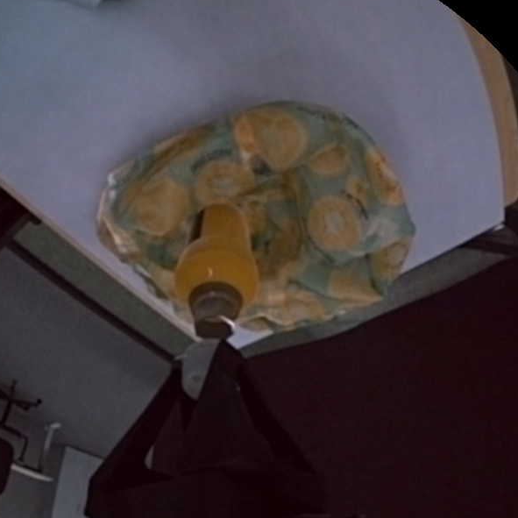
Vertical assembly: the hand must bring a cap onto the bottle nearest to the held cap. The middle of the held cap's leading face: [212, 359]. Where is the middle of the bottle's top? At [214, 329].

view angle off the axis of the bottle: 49°
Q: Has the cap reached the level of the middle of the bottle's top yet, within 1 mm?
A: no
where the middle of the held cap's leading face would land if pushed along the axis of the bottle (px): [213, 330]
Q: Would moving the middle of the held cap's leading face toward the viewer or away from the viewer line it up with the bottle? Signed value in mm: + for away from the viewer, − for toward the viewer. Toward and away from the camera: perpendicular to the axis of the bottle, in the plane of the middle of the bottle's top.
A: -0.3
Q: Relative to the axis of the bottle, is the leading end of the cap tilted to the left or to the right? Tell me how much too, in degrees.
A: left, 1°
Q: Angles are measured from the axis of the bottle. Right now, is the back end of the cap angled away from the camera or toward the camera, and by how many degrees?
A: Toward the camera, 9 degrees
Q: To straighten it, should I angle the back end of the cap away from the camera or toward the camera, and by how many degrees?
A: Away from the camera, 9 degrees
